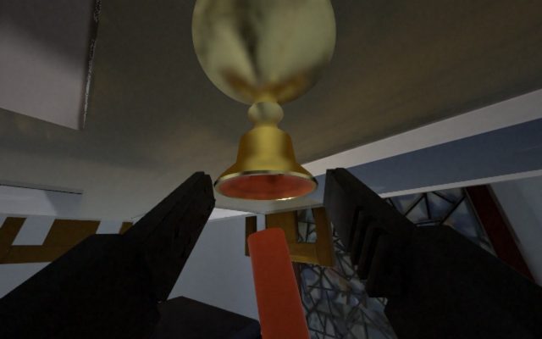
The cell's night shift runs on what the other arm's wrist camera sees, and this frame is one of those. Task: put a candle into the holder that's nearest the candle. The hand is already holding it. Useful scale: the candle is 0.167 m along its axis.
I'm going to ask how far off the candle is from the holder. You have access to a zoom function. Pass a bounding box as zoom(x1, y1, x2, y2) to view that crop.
zoom(140, 99, 380, 339)
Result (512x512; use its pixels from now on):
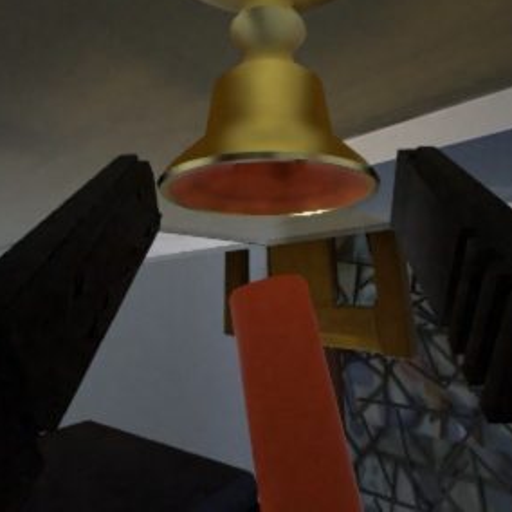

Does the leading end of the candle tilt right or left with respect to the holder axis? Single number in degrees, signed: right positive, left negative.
-11

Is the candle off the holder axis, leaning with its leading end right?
No

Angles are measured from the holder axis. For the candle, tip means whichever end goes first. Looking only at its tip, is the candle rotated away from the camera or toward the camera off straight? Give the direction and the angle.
Away from the camera, 8°
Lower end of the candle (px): (267, 284)
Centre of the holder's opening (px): (269, 195)
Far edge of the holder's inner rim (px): (269, 215)
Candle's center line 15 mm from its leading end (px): (291, 404)
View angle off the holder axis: 75°
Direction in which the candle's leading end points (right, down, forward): [-0.22, -0.85, 0.48]
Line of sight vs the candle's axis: 81°
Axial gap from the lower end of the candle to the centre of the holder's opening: 14 mm
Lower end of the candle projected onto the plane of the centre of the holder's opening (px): (266, 196)
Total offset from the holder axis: 1 mm
